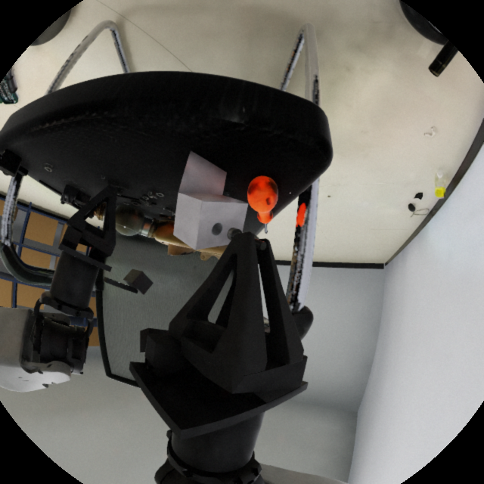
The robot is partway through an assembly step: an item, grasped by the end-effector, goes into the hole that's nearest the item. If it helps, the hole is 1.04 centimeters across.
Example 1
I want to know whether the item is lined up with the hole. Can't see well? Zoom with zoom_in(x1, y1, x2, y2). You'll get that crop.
zoom_in(200, 180, 300, 280)
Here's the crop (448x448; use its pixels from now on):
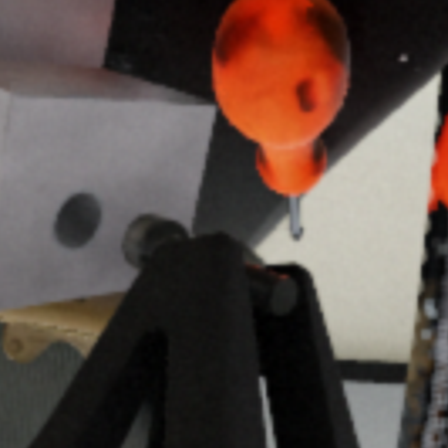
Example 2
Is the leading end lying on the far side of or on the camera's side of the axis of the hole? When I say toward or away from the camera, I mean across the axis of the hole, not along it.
Far side
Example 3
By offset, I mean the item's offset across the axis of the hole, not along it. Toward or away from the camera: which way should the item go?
Toward the camera
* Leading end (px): [144, 240]
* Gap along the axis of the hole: 12.0 mm
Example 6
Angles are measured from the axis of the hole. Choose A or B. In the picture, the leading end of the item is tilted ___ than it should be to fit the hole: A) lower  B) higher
A
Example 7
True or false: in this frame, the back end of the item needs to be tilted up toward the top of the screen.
False
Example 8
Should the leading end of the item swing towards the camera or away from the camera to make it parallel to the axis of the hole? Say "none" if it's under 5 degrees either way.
Towards
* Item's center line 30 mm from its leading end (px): [270, 290]
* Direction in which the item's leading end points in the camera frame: [-0.62, -0.26, 0.74]
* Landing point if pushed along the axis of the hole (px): [96, 217]
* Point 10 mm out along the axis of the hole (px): [117, 240]
